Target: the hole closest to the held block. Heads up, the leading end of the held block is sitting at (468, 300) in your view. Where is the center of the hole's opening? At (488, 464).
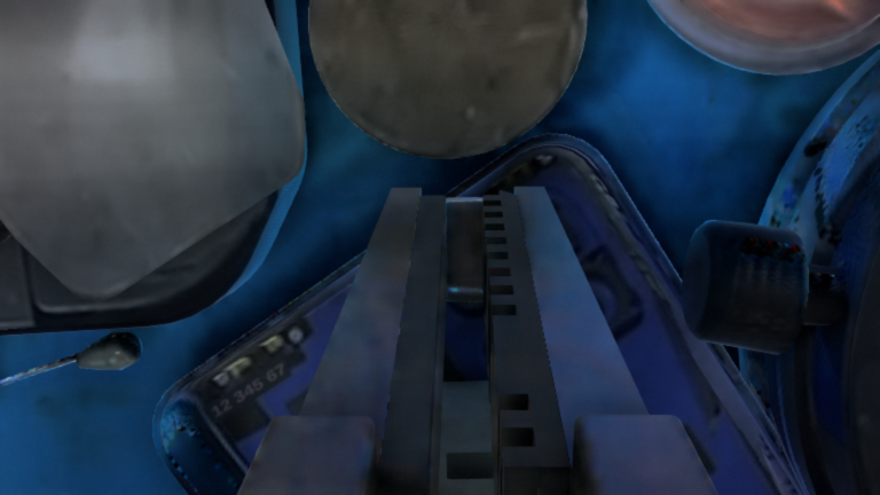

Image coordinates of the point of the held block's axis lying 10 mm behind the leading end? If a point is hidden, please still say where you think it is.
(468, 219)

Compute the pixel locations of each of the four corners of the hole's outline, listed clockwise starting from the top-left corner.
(446, 453), (528, 451), (534, 477), (446, 479)

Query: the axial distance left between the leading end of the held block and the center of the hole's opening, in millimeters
19.8 mm

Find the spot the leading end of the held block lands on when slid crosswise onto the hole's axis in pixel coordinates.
(485, 307)

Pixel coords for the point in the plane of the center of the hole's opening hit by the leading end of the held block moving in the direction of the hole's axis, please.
(472, 452)

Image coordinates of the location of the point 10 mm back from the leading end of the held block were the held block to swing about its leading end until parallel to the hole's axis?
(466, 219)

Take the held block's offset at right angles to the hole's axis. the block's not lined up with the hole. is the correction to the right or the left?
to the right

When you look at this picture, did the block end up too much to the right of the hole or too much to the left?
left

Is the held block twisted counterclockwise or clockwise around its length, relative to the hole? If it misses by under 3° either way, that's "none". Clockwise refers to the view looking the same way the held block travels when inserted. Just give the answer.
counterclockwise

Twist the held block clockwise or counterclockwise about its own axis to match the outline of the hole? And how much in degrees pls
clockwise, 8°

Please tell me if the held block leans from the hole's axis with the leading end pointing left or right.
left

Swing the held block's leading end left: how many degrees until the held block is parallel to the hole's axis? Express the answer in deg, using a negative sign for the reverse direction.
-2

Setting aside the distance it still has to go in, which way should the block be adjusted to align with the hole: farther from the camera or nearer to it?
Nearer

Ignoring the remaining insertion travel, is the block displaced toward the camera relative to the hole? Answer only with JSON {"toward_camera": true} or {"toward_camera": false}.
{"toward_camera": false}

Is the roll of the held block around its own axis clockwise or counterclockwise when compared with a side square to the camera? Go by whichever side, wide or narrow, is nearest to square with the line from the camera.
counterclockwise

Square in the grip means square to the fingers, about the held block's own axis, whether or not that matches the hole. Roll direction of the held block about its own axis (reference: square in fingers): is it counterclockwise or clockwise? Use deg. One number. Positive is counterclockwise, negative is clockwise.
+9
